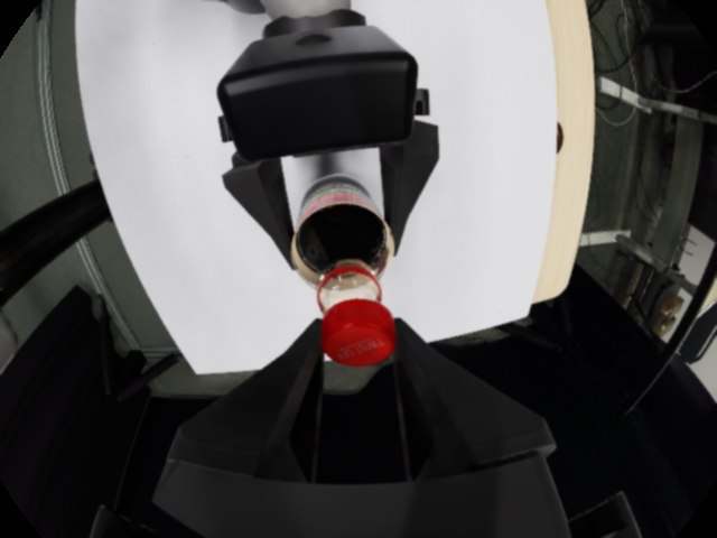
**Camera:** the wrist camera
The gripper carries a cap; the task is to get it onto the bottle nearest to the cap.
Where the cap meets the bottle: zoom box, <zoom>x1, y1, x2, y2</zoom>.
<zoom>290, 250, 410, 370</zoom>
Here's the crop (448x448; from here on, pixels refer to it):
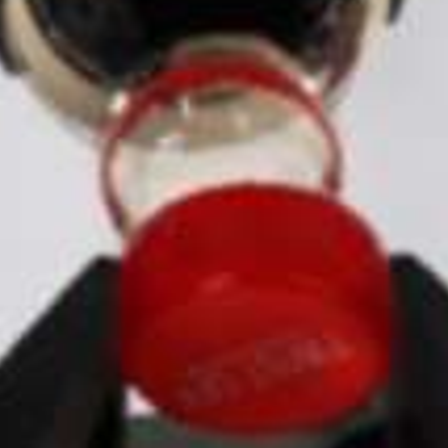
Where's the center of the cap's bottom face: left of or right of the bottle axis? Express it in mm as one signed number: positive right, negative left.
2
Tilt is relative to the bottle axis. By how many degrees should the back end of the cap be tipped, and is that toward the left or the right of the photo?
6°, toward the right.
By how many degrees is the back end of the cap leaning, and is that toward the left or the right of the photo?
6°, toward the left.
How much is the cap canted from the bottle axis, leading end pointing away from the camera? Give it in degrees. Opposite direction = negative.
-7
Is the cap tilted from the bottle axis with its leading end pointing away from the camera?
No
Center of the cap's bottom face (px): (254, 276)
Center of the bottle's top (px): (231, 240)
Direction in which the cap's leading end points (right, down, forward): [-0.02, -0.61, 0.79]
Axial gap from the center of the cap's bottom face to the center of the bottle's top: 7 mm
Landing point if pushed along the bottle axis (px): (247, 238)
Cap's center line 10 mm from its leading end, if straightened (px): (265, 338)
